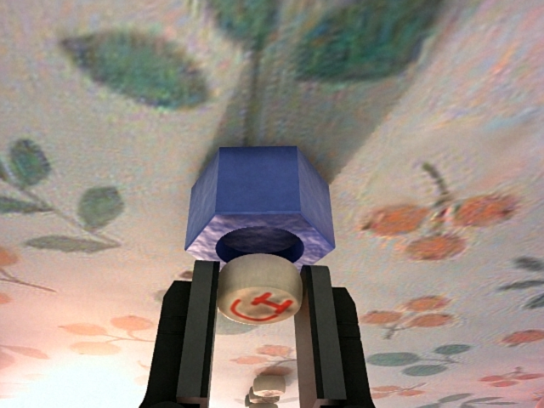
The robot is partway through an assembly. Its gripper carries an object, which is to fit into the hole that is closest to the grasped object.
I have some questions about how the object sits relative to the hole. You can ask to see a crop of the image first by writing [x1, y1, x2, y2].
[160, 180, 340, 360]
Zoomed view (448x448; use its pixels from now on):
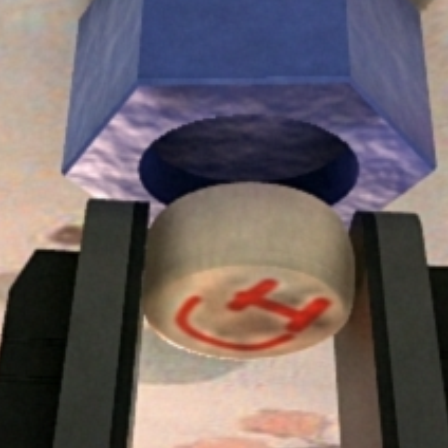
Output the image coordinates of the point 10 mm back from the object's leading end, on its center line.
(248, 314)
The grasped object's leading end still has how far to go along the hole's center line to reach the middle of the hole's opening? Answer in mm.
5.7 mm
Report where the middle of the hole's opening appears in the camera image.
(249, 174)
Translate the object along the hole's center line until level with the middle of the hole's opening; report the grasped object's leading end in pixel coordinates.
(247, 192)
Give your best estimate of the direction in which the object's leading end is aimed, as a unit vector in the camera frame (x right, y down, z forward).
[-0.03, -0.75, 0.67]
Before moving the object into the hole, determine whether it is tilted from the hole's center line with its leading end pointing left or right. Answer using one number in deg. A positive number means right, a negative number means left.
-1
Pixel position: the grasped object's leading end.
(247, 236)
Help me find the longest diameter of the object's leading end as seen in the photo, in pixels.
202
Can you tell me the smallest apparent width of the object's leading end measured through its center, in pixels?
111
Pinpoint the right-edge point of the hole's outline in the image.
(359, 174)
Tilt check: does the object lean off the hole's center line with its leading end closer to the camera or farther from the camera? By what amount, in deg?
6° farther
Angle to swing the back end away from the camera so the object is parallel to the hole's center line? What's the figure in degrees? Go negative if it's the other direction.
6
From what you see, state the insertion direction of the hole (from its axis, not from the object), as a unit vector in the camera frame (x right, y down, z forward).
[-0.01, -0.81, 0.58]
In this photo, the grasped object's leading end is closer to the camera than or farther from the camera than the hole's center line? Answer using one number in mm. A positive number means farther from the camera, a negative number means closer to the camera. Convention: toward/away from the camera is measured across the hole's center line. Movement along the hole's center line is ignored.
4.5
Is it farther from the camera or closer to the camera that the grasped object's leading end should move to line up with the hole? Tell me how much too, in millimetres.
4.5 mm closer
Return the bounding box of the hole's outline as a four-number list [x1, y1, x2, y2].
[138, 114, 359, 224]
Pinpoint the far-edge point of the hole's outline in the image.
(248, 224)
